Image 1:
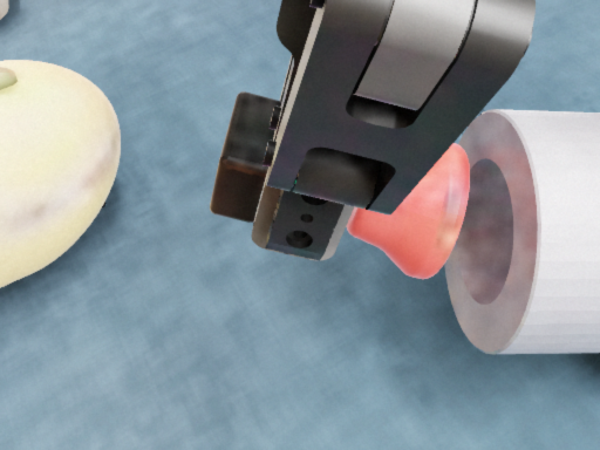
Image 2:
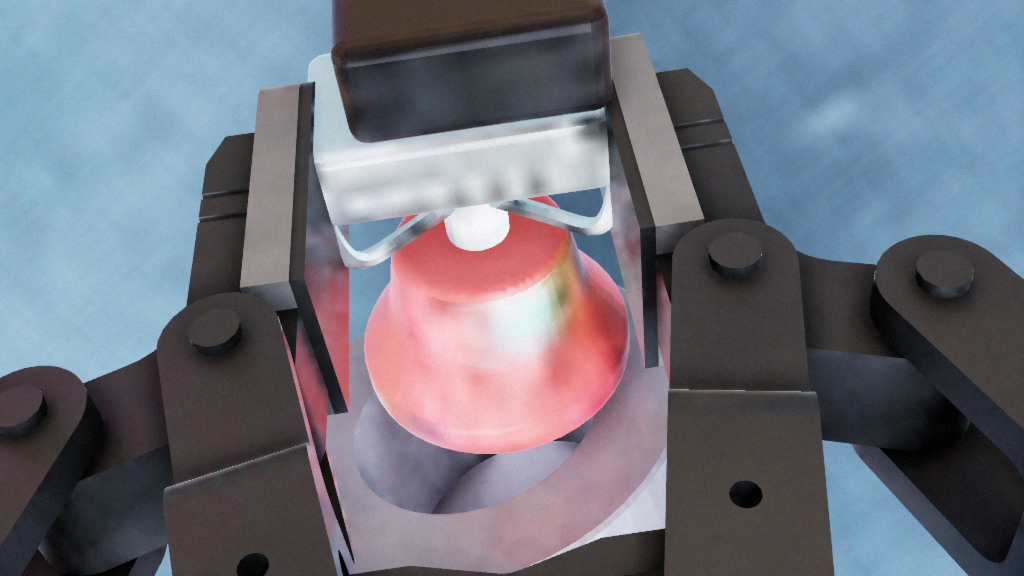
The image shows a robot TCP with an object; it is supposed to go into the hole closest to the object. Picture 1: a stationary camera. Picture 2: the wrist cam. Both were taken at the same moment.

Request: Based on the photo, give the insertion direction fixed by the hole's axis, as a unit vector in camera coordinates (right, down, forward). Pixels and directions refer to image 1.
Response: [0.99, 0.01, 0.13]
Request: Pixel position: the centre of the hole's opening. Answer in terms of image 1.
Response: x=482, y=231
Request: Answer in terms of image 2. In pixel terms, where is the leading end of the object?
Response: x=499, y=353
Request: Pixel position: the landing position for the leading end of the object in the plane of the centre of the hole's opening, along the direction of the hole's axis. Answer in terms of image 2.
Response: x=517, y=395
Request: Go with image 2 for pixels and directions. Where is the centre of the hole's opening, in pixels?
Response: x=474, y=410
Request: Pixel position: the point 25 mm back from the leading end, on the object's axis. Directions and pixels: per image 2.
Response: x=479, y=236
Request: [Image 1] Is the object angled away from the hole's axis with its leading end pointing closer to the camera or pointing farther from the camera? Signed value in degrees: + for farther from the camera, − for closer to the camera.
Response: -1.0
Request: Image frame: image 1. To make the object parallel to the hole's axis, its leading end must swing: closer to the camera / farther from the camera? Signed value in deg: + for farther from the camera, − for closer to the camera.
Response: 1.0
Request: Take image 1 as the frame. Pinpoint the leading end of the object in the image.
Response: x=443, y=213
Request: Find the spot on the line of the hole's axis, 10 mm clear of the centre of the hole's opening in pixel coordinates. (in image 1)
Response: x=447, y=231
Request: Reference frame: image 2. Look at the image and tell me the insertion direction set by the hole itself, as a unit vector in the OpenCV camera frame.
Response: [0.29, 0.74, 0.61]
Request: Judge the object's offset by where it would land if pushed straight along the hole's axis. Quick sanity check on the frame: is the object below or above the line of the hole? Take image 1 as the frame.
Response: Above
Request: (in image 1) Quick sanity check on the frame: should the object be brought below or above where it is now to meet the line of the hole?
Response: Below
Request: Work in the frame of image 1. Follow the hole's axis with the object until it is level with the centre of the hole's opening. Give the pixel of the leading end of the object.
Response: x=475, y=213
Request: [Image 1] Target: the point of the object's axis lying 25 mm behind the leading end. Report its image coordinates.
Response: x=359, y=192
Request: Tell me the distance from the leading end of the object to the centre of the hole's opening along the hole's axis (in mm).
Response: 9.4
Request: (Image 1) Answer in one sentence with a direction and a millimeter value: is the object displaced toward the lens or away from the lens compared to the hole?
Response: It is displaced 5.1 mm away from the lens.
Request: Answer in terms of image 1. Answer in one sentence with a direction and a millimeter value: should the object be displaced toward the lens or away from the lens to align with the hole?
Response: It should be displaced 5.1 mm toward the lens.
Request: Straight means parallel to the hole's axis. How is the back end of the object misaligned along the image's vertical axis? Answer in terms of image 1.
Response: Tilted up
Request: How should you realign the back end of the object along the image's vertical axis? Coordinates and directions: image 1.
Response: Tilt it down
